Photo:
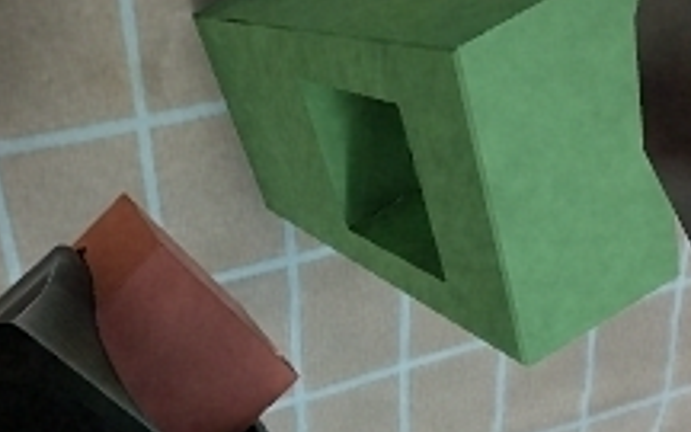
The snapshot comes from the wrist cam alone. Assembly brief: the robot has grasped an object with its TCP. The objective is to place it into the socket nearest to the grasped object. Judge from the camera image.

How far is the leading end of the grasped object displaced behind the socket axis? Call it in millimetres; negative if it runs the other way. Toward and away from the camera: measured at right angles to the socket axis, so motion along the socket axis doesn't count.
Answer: -9

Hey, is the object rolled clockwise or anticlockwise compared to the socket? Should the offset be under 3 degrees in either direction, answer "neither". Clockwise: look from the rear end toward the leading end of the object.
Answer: Anticlockwise

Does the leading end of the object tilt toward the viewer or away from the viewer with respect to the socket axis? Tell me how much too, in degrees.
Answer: 12 degrees toward

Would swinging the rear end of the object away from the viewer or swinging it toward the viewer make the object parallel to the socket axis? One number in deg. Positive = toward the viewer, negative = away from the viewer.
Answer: 12

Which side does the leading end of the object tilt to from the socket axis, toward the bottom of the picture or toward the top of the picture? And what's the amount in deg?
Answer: 15 degrees up

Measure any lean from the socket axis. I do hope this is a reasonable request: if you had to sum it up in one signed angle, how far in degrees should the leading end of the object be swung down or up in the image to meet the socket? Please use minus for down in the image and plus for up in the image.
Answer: -15°
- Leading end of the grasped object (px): (208, 278)
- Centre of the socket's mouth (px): (368, 176)
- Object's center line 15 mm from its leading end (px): (147, 338)
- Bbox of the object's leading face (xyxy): [124, 189, 303, 378]
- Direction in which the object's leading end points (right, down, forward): [0.71, -0.69, -0.12]
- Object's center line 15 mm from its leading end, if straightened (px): (133, 321)
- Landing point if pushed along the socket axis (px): (390, 174)
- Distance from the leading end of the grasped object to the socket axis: 9 mm
